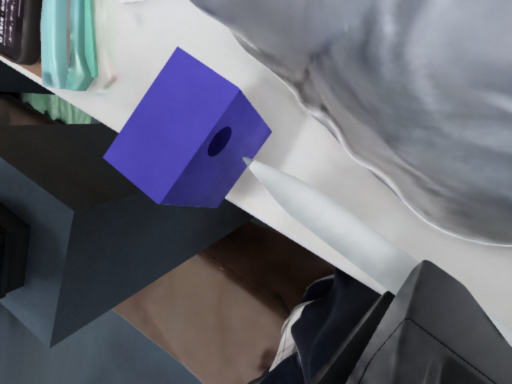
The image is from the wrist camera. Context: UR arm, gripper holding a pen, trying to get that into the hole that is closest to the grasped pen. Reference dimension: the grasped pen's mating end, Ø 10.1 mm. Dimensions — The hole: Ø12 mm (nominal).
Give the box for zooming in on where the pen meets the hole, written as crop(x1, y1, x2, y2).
crop(140, 60, 350, 270)
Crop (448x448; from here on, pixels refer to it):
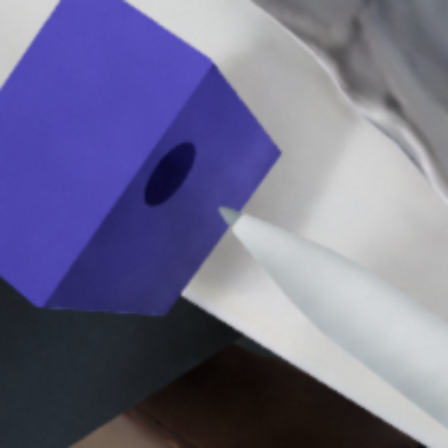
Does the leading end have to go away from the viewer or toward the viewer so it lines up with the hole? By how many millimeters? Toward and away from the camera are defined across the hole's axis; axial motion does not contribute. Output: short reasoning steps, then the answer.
Leading end at [219, 208], hole at [170, 174]
Gap along the axis ≈ 13.9 mm
Pushed straight in, it lands at [144, 152]
Its miss has a component of 34.4 px toward the viewer
Scale that way ≈ 2.9 px/mm
Offset = 34.4 / 2.9 = 11.9 mm
Final answer: 11.9 mm away
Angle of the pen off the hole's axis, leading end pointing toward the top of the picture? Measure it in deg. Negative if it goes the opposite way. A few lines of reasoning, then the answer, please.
Leading end at [219, 208]
30 mm back along its center line: [401, 343]
If it were straight, that would be at [401, 342]
The difference has a component of 0.9 px toward the bottom of the picture
At about 7.95 px/mm, that's 0.9 / 7.95 = 0.1 mm
Its back end leans asin(0.1 / 30) = 0° that way
Final answer: 0
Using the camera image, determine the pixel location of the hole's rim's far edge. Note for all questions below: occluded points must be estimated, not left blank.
[182, 183]
